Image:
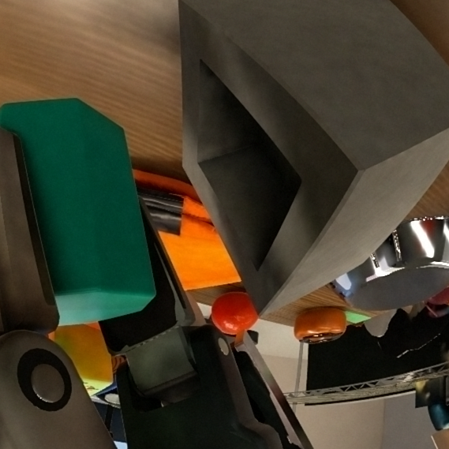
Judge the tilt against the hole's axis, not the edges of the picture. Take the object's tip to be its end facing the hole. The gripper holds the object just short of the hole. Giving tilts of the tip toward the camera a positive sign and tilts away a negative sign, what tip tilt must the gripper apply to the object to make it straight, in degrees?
+6°
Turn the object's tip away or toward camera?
toward
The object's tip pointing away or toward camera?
away
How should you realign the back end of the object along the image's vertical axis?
Tilt it down
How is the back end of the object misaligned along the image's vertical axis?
Tilted up
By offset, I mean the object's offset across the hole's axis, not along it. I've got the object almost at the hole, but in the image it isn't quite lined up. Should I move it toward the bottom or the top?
top
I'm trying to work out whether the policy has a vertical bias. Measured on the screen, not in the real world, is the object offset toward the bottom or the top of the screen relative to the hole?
Bottom
